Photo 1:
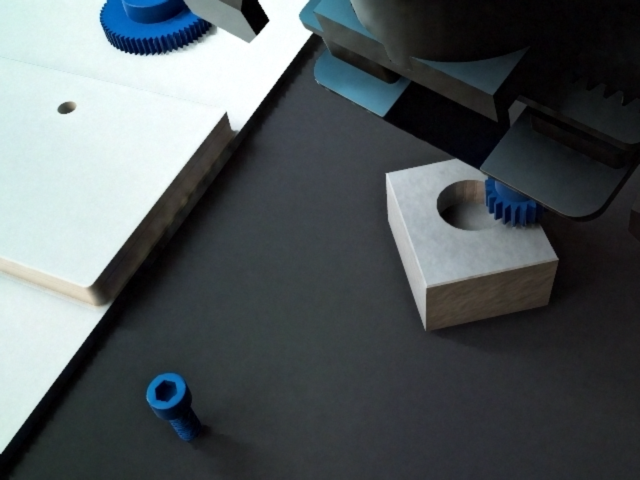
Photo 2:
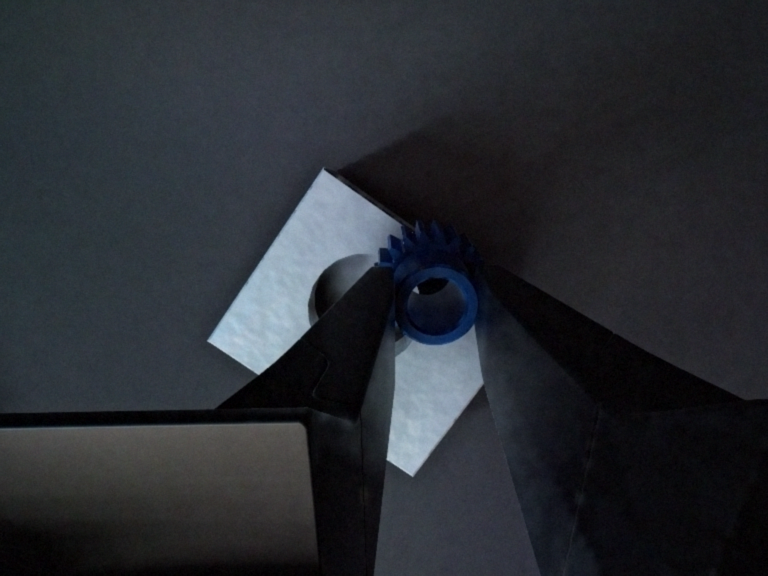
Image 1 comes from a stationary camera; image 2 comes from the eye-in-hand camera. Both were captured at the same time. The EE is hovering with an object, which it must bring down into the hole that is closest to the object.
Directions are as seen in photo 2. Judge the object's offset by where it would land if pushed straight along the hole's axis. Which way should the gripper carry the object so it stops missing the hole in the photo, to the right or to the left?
It should carry it to the left.

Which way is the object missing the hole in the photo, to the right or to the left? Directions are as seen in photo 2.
It's missing it to the right.

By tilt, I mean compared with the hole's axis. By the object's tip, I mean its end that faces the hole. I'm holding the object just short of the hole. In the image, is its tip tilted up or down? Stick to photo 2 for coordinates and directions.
Up

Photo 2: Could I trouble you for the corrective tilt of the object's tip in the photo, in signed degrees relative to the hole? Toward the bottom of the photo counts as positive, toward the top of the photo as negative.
+10°

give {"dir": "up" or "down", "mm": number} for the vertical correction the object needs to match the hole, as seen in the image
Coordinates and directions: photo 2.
{"dir": "down", "mm": 9.1}

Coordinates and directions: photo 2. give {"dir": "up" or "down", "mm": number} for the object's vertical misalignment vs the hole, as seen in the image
{"dir": "up", "mm": 9.1}

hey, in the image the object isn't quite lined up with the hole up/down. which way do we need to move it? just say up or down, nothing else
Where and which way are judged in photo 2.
down
